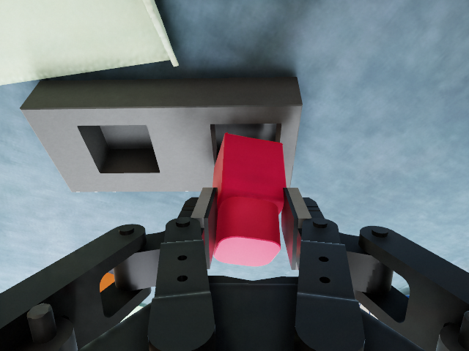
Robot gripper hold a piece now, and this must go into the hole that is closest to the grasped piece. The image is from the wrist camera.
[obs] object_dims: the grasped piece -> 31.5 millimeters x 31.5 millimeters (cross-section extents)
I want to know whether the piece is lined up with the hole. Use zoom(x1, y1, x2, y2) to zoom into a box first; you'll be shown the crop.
zoom(160, 90, 380, 310)
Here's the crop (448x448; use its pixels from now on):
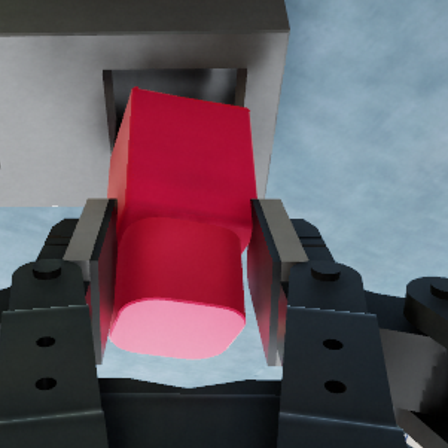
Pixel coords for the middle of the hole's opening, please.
(174, 122)
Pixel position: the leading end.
(176, 136)
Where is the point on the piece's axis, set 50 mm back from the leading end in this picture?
(176, 300)
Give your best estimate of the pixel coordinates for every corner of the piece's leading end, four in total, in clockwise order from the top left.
(133, 84), (250, 107), (213, 179), (109, 161)
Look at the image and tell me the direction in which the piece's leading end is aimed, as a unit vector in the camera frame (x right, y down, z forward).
[0.02, -0.78, 0.62]
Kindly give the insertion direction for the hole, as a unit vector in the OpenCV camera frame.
[0.02, -0.74, 0.67]
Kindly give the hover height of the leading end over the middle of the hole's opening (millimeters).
4 mm
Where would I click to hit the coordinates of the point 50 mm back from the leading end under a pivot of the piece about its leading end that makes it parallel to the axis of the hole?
(178, 292)
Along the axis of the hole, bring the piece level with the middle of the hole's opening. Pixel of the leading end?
(176, 125)
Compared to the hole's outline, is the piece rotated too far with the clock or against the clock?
with
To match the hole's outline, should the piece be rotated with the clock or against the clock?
against
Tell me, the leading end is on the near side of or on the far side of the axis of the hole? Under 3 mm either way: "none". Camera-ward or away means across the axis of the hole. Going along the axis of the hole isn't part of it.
none
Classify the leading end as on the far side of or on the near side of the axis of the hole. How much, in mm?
Far side, 2 mm
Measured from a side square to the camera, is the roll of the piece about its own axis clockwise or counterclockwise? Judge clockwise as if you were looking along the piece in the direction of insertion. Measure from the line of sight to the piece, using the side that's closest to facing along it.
Clockwise
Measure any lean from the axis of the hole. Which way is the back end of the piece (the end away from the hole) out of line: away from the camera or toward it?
Away from the camera
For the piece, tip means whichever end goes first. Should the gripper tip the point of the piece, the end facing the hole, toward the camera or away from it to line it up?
Away from it
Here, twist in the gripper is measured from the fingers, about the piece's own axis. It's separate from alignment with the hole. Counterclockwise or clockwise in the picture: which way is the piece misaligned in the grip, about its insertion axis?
clockwise
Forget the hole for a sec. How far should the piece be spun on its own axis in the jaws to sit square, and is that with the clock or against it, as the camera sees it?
15 degrees against the clock
